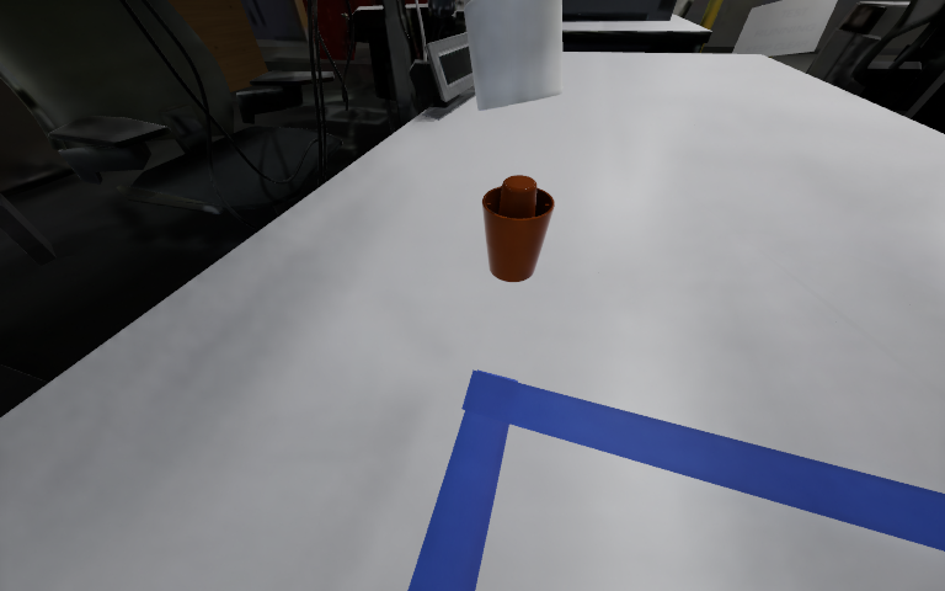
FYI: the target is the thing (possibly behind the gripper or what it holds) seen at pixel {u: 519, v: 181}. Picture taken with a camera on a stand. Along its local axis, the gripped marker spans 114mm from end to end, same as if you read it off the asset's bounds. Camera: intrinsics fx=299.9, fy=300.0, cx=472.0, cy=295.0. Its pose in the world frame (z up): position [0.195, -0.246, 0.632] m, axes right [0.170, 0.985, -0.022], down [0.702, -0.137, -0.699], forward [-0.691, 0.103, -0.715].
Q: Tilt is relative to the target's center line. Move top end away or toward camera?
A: toward
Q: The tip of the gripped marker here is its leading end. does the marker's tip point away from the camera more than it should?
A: no
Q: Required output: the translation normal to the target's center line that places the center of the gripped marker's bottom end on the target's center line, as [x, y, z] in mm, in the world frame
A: [0.3, 1.7, 0.0]
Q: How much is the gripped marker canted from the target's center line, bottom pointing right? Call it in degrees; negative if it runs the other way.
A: 10
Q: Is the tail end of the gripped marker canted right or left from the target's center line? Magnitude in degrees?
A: 10 degrees left
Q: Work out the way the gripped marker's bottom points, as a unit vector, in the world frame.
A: [0.24, 0.11, -0.96]
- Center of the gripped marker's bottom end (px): (519, 102)
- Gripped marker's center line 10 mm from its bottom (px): (514, 42)
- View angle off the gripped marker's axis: 89 degrees
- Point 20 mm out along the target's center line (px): (528, 86)
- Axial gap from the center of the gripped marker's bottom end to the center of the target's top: 17.2 mm
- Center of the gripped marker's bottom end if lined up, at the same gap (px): (527, 102)
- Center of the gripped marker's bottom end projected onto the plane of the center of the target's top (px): (513, 181)
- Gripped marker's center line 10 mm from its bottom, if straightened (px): (523, 41)
